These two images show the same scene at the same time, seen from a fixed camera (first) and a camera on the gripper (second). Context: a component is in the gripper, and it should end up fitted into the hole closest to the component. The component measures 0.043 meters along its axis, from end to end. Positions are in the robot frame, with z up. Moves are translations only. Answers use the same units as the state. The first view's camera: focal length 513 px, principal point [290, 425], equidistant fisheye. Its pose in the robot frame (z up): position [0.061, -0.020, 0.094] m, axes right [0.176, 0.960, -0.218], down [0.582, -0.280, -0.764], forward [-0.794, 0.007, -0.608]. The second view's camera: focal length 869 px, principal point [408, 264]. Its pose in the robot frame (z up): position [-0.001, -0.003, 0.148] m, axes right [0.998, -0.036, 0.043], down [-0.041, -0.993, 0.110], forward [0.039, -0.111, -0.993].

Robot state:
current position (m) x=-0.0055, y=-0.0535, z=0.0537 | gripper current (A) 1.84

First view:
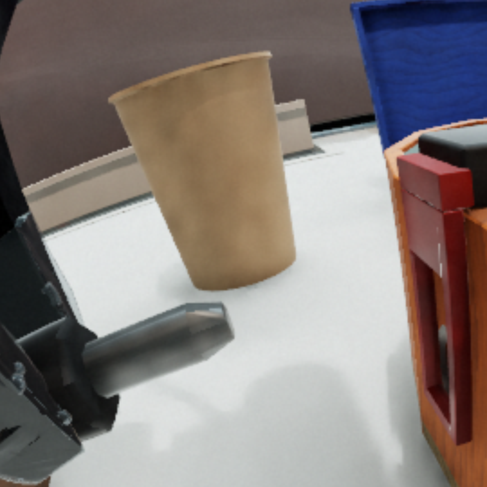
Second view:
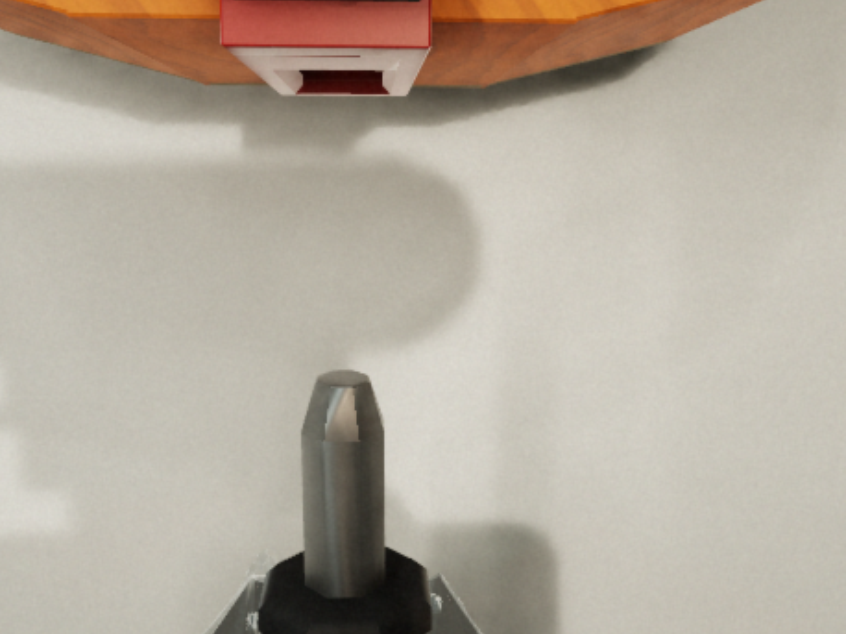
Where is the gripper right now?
x=-0.0055, y=-0.0535, z=0.0537

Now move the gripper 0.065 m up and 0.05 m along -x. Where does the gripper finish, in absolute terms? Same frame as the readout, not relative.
x=-0.0555, y=-0.0535, z=0.1187
